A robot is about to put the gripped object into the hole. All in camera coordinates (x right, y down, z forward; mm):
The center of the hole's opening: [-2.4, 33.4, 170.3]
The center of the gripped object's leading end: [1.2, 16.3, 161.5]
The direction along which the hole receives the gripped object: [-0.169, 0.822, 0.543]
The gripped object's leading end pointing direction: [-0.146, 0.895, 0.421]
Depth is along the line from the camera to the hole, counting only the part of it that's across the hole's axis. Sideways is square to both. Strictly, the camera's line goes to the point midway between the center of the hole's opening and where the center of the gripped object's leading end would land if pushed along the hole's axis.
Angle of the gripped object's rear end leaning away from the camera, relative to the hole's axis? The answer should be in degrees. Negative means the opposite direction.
8
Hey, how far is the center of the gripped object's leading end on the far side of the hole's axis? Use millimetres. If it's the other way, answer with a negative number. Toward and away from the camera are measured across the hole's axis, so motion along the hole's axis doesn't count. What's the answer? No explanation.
2
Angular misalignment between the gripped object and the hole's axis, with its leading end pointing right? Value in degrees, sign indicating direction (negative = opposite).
2
